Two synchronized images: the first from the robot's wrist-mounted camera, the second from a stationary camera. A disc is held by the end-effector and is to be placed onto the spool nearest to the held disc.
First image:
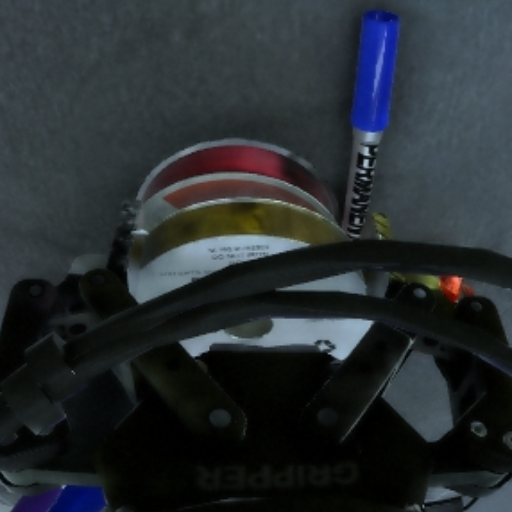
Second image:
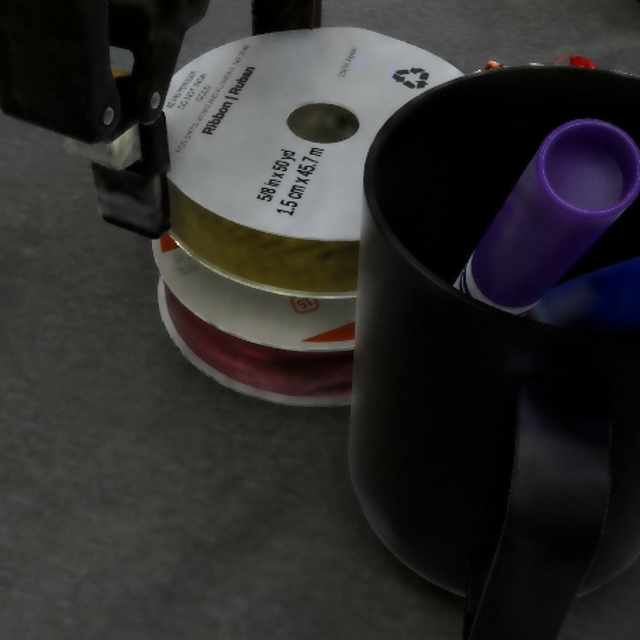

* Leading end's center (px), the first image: [245, 286]
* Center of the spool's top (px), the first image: [233, 265]
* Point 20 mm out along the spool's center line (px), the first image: [231, 300]
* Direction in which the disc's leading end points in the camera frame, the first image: [0.01, -0.59, 0.80]
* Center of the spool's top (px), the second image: [313, 227]
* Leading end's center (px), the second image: [317, 181]
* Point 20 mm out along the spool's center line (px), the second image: [315, 175]
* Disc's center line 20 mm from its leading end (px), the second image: [322, 125]
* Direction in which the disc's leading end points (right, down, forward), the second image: [0.00, 0.68, 0.73]
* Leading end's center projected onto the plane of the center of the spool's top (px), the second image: [316, 215]
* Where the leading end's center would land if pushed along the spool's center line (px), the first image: [246, 263]
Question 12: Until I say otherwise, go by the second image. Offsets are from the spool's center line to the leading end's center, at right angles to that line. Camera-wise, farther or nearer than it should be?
Farther
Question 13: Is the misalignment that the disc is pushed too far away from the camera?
Yes
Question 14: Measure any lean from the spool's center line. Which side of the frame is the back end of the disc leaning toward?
Right
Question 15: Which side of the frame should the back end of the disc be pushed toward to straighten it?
Left
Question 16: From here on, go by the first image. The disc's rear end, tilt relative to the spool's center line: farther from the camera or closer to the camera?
Farther
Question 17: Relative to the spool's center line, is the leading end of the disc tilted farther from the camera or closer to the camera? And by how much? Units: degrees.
Closer, 2.0°
